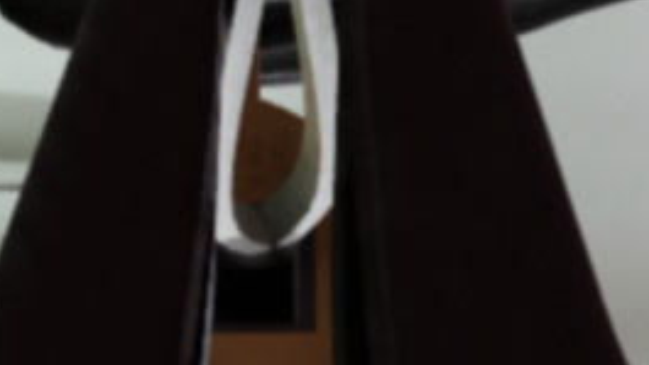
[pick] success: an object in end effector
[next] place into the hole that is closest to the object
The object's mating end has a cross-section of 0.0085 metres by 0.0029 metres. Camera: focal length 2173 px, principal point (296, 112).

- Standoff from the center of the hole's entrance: 7.5 mm
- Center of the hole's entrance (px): (197, 267)
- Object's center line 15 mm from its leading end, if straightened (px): (267, 144)

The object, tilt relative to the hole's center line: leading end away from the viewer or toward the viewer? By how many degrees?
7° toward

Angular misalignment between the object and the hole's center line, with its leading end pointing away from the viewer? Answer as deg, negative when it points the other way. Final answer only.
-7
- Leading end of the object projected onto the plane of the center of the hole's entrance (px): (265, 263)

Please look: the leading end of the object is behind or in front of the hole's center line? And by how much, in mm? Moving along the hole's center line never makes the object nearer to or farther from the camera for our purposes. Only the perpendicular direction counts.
0.1 mm behind

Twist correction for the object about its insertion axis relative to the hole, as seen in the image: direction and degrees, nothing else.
clockwise 18°

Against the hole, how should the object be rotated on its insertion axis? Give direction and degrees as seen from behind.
Clockwise 18°
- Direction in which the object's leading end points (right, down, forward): [-0.02, 0.48, 0.88]
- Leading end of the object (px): (266, 228)
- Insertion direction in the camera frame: [-0.02, 0.36, 0.93]
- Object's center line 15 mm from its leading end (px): (268, 113)
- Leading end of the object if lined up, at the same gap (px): (195, 232)

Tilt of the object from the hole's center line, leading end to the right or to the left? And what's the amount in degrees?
1° left

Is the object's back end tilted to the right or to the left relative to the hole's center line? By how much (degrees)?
1° right
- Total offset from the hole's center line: 4.4 mm
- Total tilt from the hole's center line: 7°
